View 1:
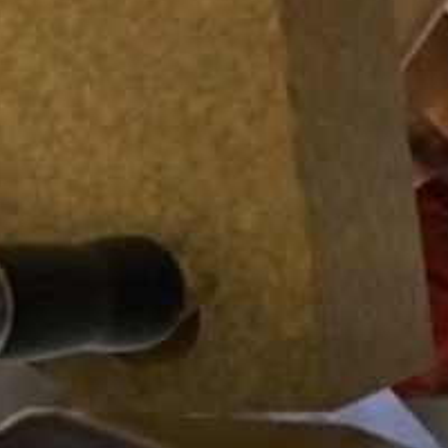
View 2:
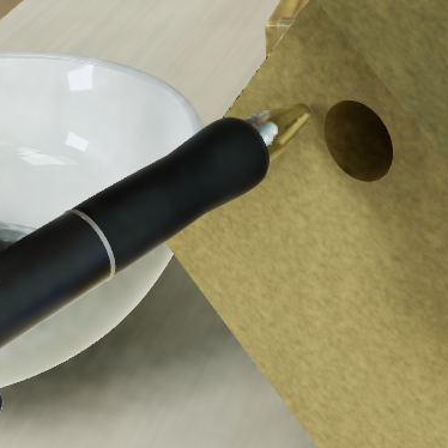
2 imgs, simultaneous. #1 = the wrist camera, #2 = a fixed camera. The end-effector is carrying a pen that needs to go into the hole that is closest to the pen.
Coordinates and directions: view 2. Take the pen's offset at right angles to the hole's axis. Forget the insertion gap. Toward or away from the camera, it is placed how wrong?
Too far away from the camera
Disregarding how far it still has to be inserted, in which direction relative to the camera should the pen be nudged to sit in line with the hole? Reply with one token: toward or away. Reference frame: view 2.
toward
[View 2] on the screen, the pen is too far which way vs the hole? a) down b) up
b
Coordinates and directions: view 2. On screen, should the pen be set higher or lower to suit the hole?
lower
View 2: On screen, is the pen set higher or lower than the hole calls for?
higher
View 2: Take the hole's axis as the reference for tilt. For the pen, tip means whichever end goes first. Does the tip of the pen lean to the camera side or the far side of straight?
It leans to the camera side, by 3°.
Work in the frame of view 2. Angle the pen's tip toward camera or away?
away
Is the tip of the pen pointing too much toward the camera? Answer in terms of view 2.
Yes
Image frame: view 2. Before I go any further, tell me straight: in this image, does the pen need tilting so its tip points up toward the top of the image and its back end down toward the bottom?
No
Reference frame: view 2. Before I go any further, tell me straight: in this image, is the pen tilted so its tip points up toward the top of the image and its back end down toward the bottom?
Yes
